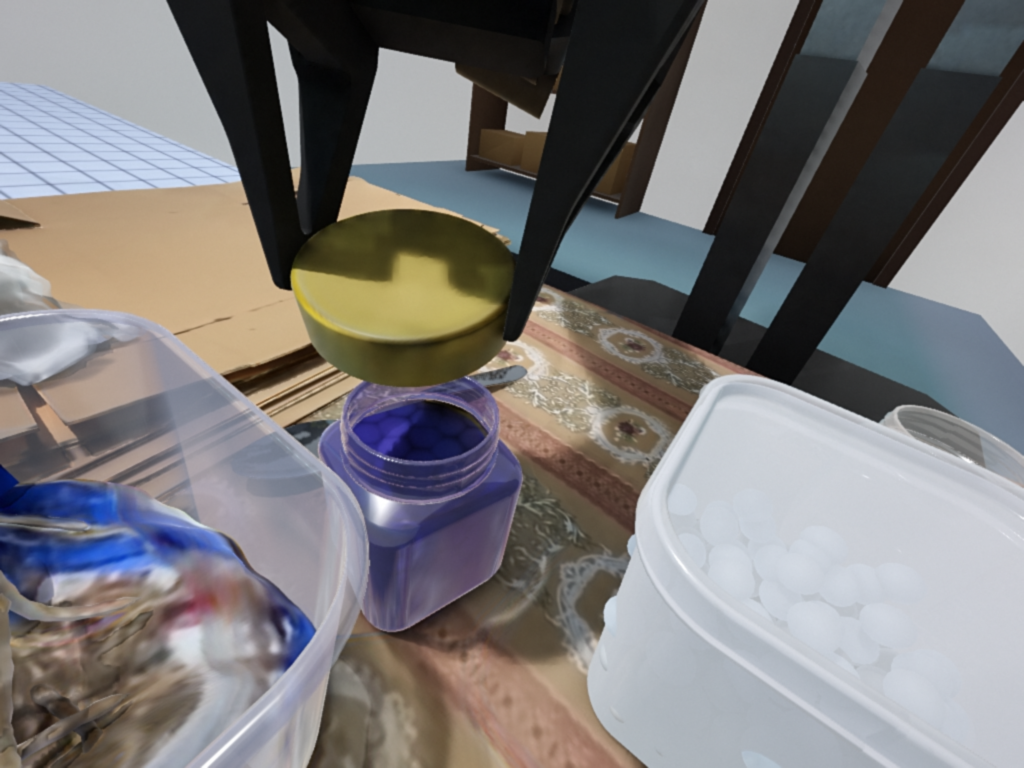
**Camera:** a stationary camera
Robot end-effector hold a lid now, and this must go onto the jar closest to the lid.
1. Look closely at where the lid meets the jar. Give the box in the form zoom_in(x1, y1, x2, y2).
zoom_in(210, 150, 600, 540)
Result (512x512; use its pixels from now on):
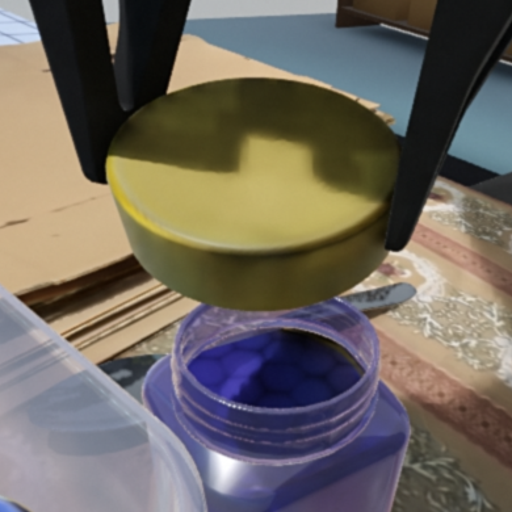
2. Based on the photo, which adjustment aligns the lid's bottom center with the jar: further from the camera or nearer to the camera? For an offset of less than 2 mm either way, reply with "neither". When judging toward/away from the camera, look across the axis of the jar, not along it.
neither
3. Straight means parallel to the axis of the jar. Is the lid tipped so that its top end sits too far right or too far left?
left
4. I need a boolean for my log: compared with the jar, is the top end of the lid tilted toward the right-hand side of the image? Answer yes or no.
no
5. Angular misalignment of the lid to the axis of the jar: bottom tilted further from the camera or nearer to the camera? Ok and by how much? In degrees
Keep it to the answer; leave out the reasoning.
Further, 14 degrees
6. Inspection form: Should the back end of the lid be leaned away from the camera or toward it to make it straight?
The back end should be leaned 14° away from the camera.
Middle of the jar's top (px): [281, 338]
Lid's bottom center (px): [268, 210]
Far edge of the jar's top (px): [282, 281]
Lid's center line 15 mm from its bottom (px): [263, 151]
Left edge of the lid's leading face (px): [128, 207]
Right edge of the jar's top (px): [380, 340]
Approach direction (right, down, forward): [-0.16, 0.80, 0.58]
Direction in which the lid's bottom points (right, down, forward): [-0.12, 0.63, 0.77]
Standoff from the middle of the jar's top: 36.5 mm
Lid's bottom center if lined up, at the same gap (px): [287, 211]
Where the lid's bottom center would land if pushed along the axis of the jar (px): [264, 338]
